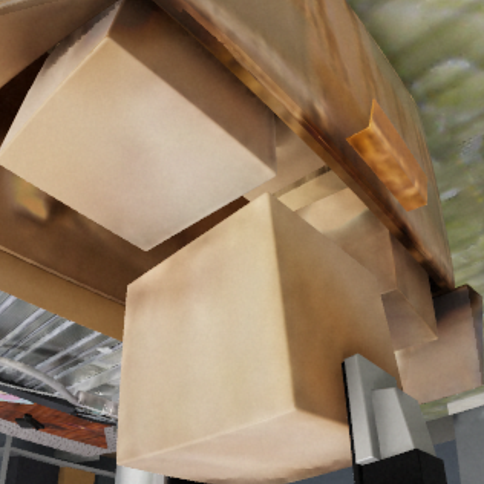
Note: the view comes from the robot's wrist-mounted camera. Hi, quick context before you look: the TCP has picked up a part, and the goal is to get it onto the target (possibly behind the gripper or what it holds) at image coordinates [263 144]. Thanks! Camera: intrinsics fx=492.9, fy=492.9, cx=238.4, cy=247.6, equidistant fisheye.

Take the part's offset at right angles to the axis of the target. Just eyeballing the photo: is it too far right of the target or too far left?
It's too far left.
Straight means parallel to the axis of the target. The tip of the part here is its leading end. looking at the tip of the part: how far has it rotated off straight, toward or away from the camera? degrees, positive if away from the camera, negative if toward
+4°
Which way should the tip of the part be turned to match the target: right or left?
Right
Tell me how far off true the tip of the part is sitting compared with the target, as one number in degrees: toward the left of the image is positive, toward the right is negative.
4°
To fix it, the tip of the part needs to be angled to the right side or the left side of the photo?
It needs to be angled to the right side.
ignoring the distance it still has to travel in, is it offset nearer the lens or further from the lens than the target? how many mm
nearer the lens, 7.5 mm
